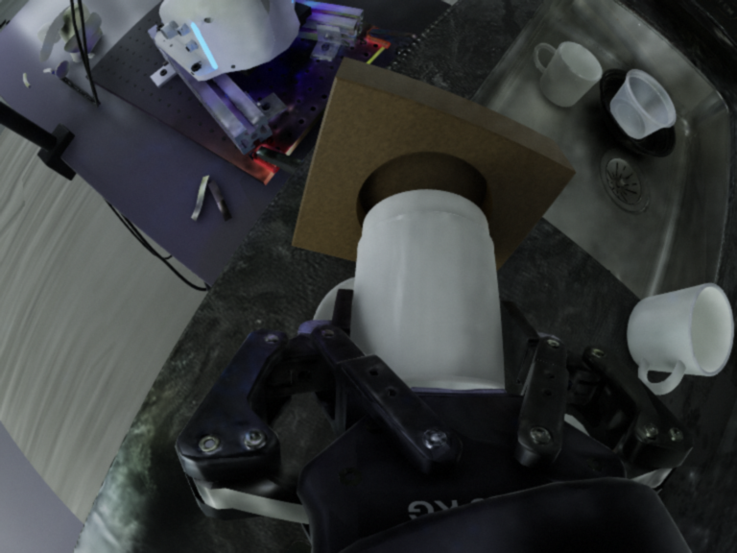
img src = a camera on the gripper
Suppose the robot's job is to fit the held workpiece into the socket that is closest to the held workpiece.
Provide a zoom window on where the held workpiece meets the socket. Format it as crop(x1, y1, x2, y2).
crop(230, 130, 580, 480)
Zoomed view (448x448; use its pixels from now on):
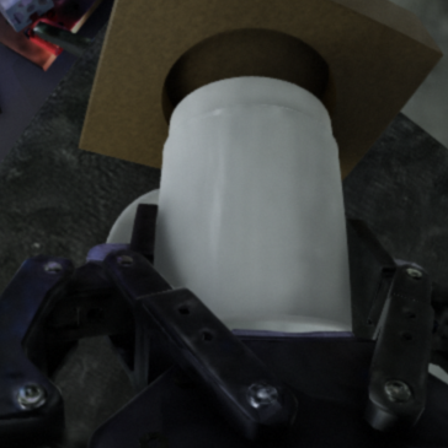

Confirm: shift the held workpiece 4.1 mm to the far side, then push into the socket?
No. That move goes the wrong way. Tilt the held workpiece's back end 4° right and 12° to the near side, pivoting on its leading end. Shift the held workpiece 4.1 mm to the near side. Then slide it straight in.
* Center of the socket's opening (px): [249, 104]
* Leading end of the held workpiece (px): [250, 127]
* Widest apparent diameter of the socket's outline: 175 px
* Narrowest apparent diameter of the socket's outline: 136 px
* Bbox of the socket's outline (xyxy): [161, 28, 336, 164]
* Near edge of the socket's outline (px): [241, 28]
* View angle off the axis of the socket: 39°
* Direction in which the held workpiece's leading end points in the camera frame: [0.07, -0.88, 0.47]
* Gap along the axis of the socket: 10.2 mm
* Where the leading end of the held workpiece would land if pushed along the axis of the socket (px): [248, 112]
